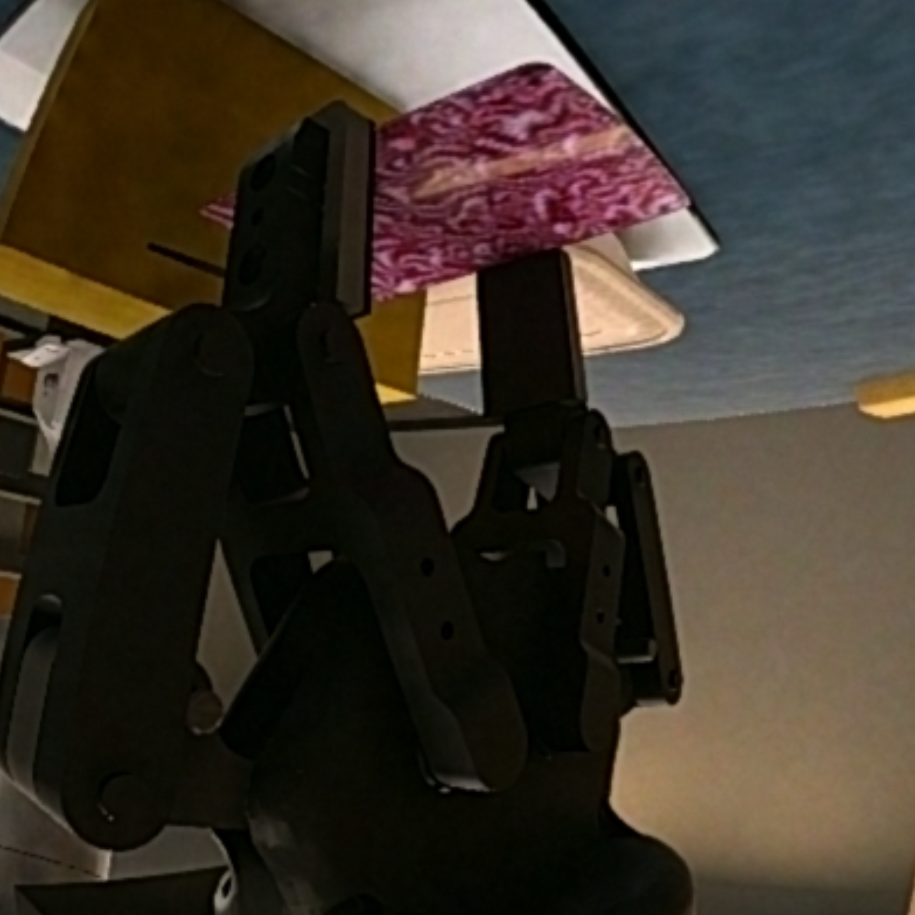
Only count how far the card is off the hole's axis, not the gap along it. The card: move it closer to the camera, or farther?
Farther
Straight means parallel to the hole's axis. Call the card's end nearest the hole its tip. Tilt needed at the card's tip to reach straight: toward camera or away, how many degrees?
Away, 5°
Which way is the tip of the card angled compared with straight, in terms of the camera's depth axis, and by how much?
Toward the camera, 5°
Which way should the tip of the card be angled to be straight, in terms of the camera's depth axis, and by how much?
Away from the camera, 5°
